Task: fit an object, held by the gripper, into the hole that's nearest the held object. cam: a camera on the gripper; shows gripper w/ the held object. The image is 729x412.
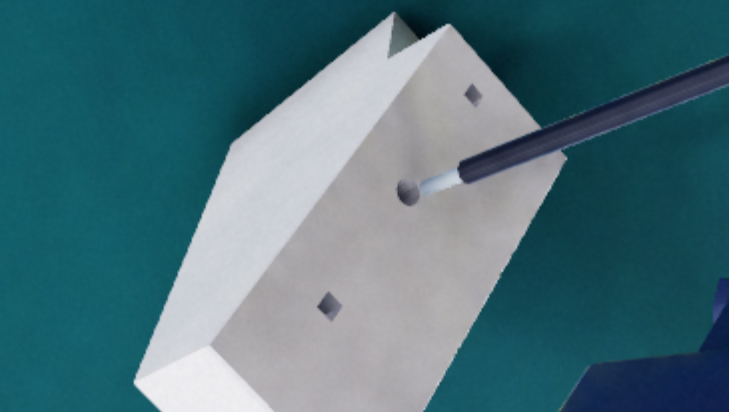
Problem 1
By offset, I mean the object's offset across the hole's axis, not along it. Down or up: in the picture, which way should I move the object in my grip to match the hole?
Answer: up
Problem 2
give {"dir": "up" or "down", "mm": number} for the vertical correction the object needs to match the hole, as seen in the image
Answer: {"dir": "up", "mm": 1}
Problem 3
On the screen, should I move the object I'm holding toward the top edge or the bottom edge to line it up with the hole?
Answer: top
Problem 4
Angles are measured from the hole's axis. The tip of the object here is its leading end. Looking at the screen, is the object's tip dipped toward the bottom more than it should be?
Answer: No
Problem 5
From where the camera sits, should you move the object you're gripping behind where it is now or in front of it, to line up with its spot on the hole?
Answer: In front
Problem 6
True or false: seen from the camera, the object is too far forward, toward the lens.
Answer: False
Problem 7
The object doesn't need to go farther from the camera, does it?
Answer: No, it doesn't.
